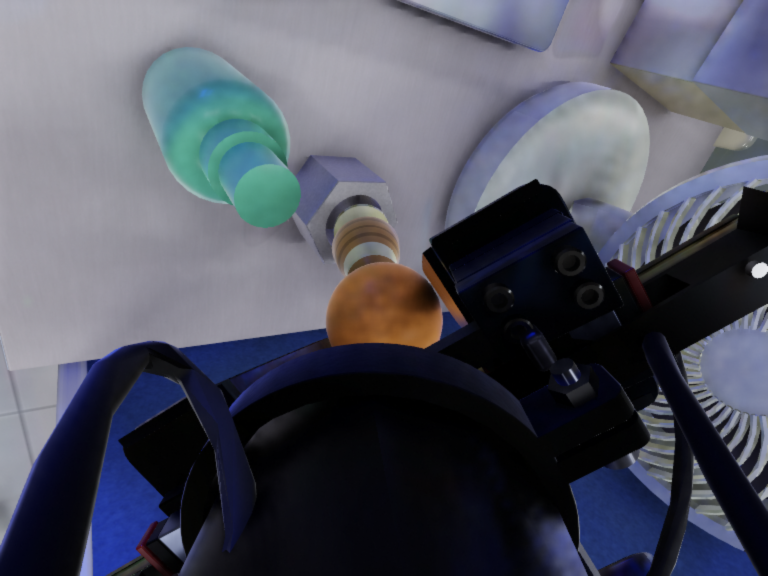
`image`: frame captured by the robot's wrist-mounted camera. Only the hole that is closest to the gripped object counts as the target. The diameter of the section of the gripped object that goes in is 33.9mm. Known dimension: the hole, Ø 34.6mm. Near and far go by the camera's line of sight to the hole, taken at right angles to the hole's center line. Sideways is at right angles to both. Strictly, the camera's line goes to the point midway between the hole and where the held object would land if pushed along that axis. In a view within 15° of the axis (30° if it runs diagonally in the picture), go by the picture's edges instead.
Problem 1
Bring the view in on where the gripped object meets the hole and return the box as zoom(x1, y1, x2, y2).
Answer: zoom(250, 100, 550, 400)
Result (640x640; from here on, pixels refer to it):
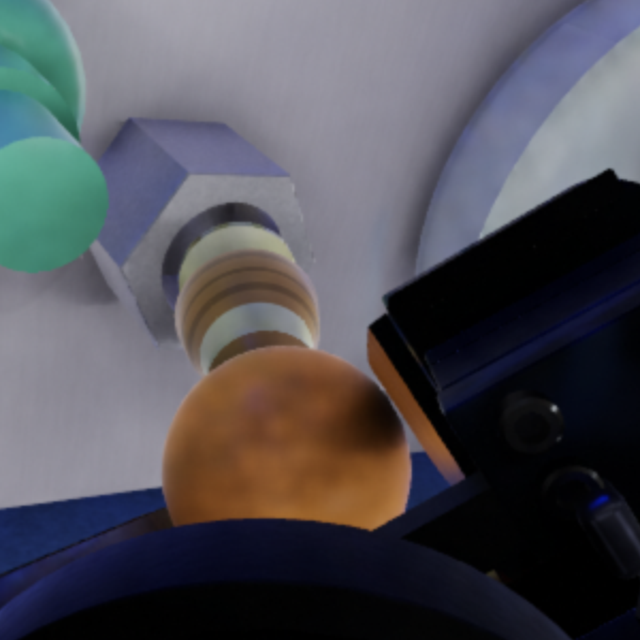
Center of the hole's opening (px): (223, 265)
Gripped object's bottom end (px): (237, 277)
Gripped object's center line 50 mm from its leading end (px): (263, 379)
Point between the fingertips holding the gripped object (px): (290, 463)
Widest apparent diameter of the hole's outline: 134 px
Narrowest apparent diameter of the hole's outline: 107 px
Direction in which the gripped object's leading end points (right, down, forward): [-0.15, -0.53, 0.83]
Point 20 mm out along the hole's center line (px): (259, 301)
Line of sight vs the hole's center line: 38 deg
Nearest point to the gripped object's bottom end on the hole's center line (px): (236, 278)
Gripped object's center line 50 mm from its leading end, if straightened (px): (339, 381)
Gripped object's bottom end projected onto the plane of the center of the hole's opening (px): (225, 265)
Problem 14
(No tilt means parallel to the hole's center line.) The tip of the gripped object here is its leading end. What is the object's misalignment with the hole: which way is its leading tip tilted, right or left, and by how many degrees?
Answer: Right, 13 degrees
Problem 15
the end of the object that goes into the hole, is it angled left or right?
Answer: right
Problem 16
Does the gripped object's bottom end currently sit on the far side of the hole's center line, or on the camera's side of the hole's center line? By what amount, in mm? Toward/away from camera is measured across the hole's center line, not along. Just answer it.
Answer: Far side, 0.3 mm
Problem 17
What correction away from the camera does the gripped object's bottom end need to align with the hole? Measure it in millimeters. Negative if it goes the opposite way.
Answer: -0.3
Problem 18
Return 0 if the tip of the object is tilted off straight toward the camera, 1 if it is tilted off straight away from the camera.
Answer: 1
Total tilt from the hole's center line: 21 deg
